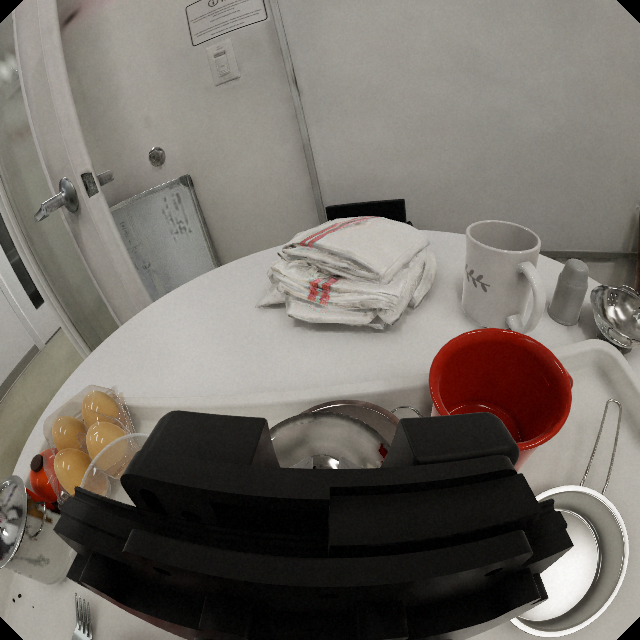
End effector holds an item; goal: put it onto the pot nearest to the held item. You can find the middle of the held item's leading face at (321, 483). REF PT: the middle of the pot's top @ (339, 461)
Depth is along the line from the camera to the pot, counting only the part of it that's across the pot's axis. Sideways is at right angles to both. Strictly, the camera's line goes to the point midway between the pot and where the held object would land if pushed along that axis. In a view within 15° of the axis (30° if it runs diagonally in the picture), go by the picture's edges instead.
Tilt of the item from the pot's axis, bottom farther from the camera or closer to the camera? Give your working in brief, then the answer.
Bottom at (321, 483)
10 mm back along its center line: (321, 479)
If it were straight, that would be at (318, 476)
The difference has a component of 3.4 px closer to the camera
At about 1.64 px/mm, that's 3.4 / 1.64 = 2.1 mm
Its rear end leans asin(2.1 / 10) = 12° that way, so its bottom points farther from the camera
Answer: Farther
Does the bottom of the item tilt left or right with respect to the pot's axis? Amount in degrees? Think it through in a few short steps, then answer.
Bottom at (321, 483)
10 mm back along its center line: (321, 479)
If it were straight, that would be at (318, 476)
The difference has a component of 2.2 px right
At about 1.86 px/mm, that's 2.2 / 1.86 = 1.2 mm
Its rear end leans asin(1.2 / 10) = 7° that way, so its bottom points left
Answer: 7° left
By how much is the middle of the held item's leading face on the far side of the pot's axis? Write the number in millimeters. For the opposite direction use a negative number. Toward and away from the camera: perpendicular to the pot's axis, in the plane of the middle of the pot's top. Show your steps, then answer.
Bottom at (321, 483), pot at (339, 461)
Gap along the axis ≈ 15.2 mm
Pushed straight on, it lands at (326, 491)
Its miss has a component of 23.1 px closer to the camera
Scale that way ≈ 1.42 px/mm
Offset = 23.1 / 1.42 = 16.3 mm
Answer: -16.3
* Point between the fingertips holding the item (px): (324, 463)
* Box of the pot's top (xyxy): [265, 399, 417, 535]
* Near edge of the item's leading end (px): (352, 556)
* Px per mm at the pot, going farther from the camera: 1.4
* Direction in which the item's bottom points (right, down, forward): [0.01, 0.68, 0.73]
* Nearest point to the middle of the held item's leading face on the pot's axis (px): (335, 450)
